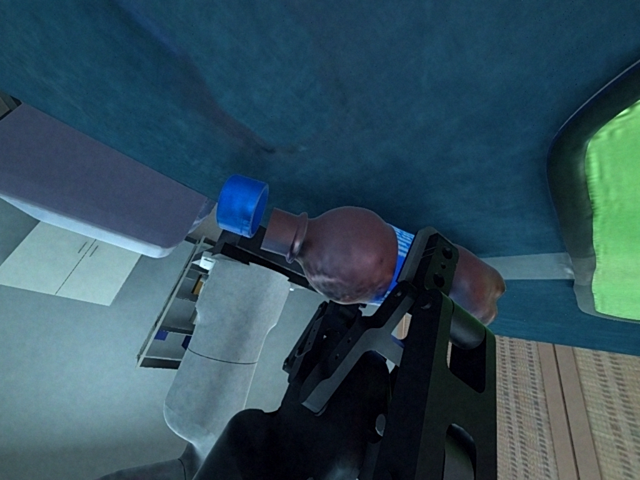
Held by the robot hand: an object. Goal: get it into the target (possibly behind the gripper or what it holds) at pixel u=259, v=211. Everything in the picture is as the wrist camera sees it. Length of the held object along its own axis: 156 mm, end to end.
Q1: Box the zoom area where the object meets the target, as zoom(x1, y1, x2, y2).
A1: zoom(180, 140, 360, 320)
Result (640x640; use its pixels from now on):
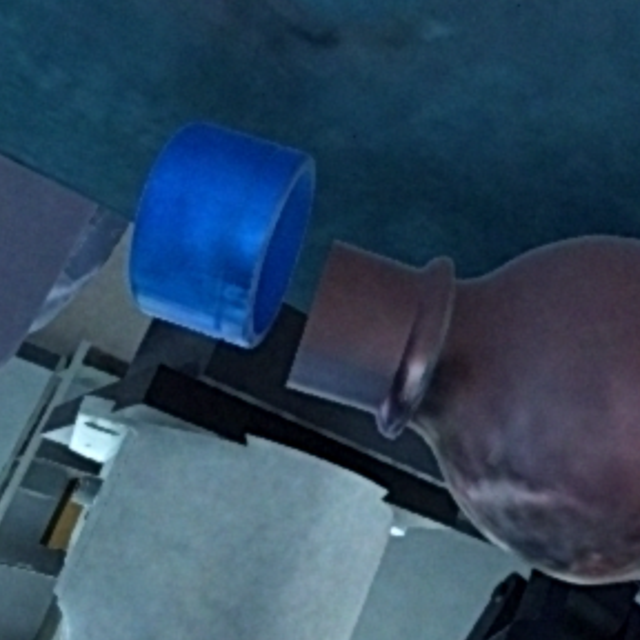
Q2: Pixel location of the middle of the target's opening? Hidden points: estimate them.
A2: [283, 253]
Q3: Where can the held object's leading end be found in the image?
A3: [307, 311]
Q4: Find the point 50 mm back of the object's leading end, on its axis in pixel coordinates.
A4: [582, 402]
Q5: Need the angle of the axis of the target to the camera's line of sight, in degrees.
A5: 80°
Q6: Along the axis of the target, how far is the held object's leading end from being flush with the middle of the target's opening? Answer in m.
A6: 0.0048 m
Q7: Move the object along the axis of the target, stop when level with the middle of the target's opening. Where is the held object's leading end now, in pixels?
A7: [279, 302]
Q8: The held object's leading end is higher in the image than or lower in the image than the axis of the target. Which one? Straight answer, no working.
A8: lower
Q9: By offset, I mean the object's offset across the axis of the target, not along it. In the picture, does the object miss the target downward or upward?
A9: It misses downward in the picture.
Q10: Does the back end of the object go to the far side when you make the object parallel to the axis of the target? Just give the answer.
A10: no
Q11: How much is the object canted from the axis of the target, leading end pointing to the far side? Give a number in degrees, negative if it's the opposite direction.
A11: -5
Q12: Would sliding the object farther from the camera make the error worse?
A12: Yes
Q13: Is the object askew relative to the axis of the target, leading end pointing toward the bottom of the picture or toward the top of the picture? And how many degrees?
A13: 0°
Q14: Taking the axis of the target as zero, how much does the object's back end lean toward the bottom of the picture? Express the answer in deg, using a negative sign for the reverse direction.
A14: 0
